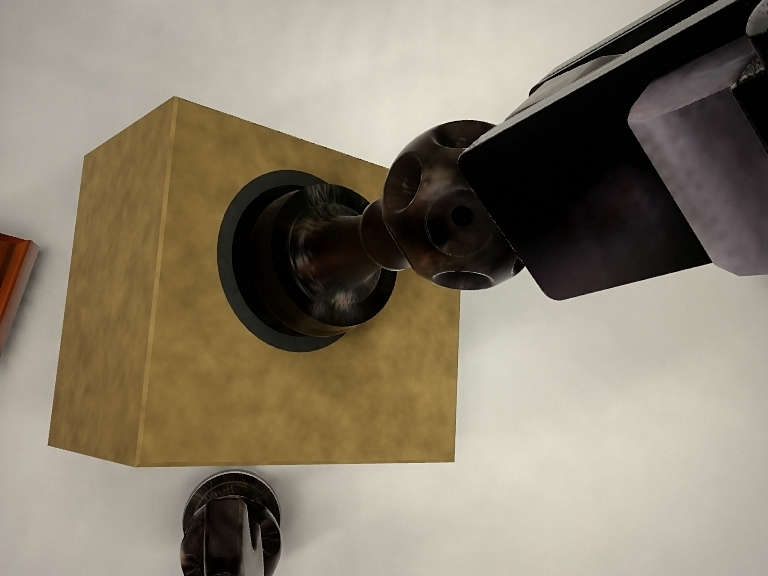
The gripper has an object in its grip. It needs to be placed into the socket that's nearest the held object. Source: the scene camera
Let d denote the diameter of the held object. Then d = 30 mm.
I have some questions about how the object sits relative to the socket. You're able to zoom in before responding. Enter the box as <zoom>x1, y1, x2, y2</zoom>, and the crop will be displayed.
<zoom>200, 80, 600, 480</zoom>
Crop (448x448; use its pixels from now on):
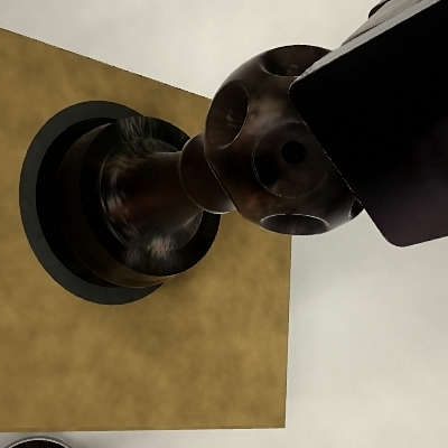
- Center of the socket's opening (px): [112, 202]
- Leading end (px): [128, 206]
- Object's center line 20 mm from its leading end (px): [189, 179]
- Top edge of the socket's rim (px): [94, 117]
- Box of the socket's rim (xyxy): [35, 117, 178, 287]
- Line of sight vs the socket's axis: 35°
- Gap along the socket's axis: 4 mm
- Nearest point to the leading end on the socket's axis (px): [124, 199]
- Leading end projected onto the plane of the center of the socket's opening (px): [116, 208]
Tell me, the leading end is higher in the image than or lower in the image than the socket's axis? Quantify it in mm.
1 mm lower
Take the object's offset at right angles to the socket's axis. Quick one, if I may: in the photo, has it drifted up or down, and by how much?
Down, 1 mm
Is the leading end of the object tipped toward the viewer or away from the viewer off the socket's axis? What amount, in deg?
5° away
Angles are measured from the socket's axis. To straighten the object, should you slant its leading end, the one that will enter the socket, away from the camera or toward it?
toward
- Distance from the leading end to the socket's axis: 2 mm
